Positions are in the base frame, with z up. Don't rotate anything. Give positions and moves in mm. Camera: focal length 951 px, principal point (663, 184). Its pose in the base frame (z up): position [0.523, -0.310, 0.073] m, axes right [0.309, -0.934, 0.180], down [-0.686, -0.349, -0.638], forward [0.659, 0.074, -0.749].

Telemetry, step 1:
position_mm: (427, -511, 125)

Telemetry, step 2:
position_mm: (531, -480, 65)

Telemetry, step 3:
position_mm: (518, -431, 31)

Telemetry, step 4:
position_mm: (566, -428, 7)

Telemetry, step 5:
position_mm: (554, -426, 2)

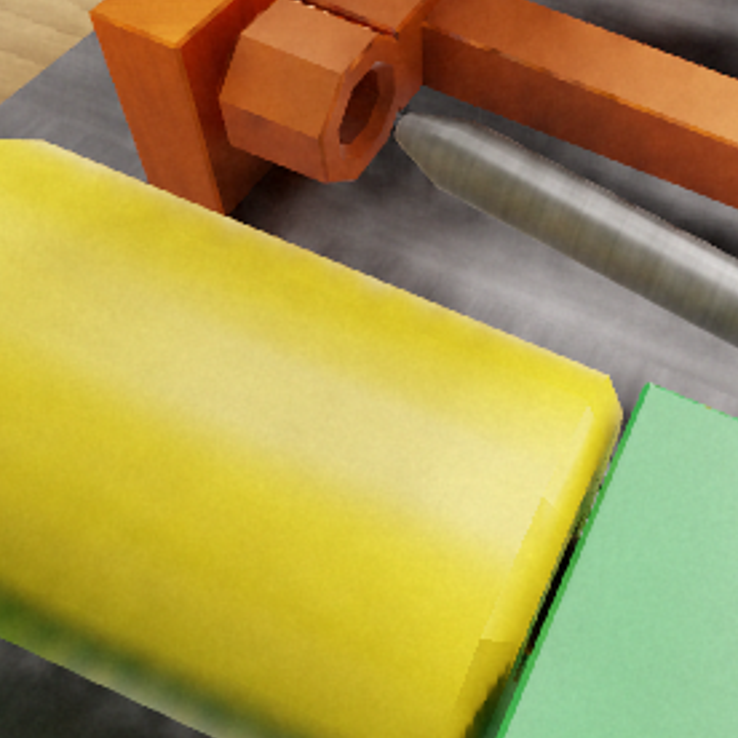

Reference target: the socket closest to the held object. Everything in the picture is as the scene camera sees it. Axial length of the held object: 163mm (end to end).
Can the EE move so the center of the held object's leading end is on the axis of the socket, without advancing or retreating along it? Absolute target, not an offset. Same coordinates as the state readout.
(557, -426, -1)

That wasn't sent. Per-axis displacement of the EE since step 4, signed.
(-12, 2, -5)
